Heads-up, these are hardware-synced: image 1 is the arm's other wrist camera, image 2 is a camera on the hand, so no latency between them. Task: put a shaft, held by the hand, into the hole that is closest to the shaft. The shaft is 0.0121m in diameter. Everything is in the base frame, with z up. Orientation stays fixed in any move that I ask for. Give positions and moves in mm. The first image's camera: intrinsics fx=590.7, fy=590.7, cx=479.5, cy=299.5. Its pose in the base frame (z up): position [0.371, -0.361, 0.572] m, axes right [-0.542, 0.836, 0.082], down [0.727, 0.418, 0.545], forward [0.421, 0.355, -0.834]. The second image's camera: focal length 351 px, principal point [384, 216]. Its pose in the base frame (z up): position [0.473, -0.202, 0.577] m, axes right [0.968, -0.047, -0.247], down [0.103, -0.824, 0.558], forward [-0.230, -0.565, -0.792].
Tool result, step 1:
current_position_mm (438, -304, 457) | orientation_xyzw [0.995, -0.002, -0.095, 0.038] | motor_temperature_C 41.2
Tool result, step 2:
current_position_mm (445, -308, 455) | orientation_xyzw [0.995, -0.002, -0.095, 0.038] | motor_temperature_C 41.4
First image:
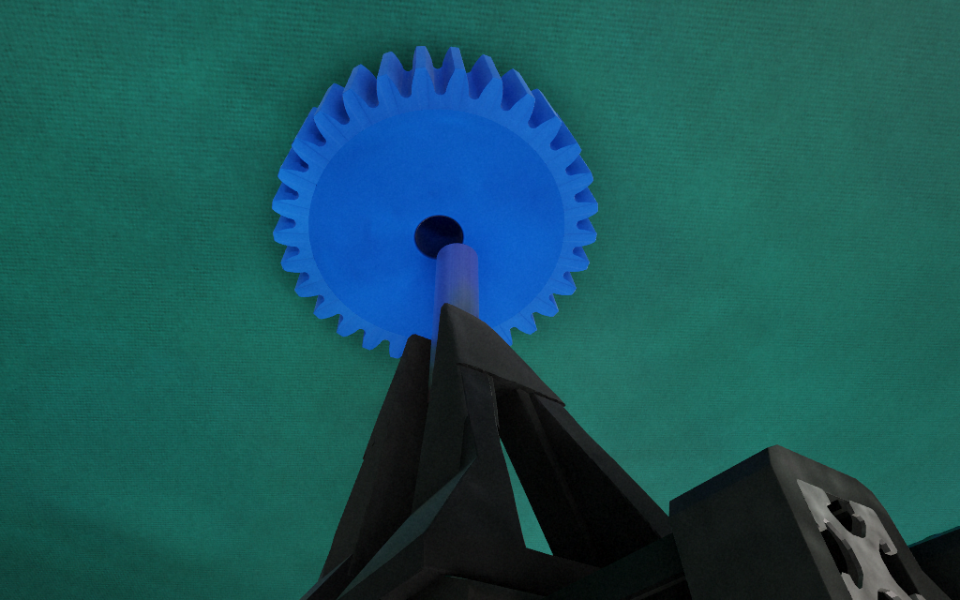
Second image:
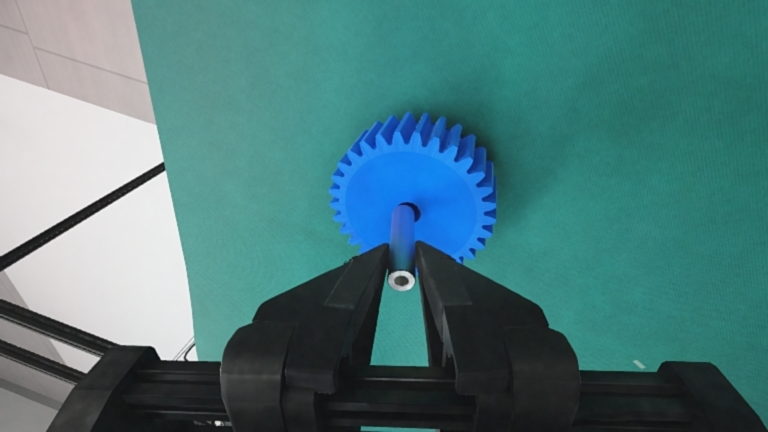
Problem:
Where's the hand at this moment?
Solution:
(445, -308, 455)
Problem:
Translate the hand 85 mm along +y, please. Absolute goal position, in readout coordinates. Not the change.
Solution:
(445, -223, 455)
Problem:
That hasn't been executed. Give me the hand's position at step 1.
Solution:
(438, -304, 457)
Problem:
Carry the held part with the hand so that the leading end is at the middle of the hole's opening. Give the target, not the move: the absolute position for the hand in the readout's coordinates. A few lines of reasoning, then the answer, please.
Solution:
Now at (445, -308, 455)
Move by (1, -5, -9)
x: 445 + 1 = 446
y: -308 - 5 = -313
z: 455 - 9 = 446
Answer: (446, -313, 446)
